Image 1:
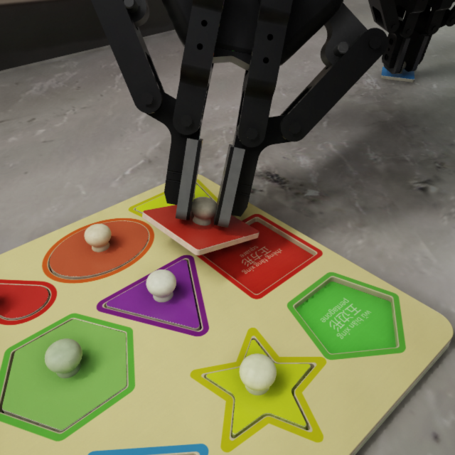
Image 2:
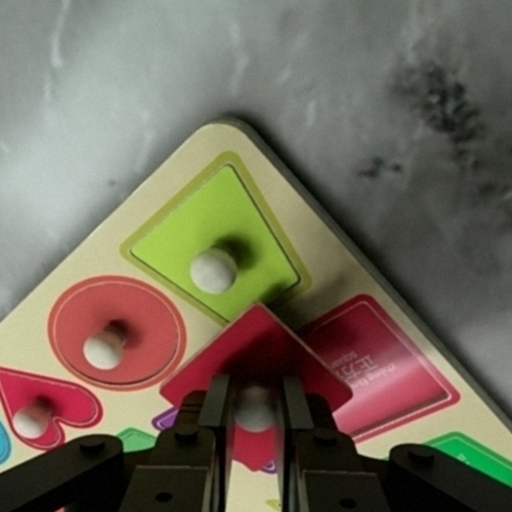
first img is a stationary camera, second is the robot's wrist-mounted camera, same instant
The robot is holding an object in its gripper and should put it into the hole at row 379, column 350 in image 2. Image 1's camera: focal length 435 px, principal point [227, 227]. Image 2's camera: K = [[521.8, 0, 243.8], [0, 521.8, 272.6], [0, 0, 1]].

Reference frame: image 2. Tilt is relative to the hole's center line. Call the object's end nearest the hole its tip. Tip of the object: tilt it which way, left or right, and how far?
10° to the right

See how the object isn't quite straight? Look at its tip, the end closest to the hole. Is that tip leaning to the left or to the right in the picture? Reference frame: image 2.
Left

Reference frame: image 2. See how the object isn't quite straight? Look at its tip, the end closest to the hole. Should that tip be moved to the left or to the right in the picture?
Right

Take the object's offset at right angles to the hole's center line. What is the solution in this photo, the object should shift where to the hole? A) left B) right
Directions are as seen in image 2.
B

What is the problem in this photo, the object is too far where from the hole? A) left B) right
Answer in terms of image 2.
A

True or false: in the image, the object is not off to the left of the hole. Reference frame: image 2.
False

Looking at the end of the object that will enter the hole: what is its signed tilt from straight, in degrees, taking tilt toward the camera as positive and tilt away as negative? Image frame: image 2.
-13°

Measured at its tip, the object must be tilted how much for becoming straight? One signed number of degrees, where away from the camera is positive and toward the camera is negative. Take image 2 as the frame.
-13°

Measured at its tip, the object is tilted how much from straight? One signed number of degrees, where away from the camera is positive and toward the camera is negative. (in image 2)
+13°

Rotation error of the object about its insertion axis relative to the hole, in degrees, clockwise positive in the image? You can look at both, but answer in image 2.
-2

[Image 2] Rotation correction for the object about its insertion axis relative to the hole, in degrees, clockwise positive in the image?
+2

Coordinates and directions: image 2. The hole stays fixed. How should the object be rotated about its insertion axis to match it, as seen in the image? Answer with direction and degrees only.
clockwise 2 degrees
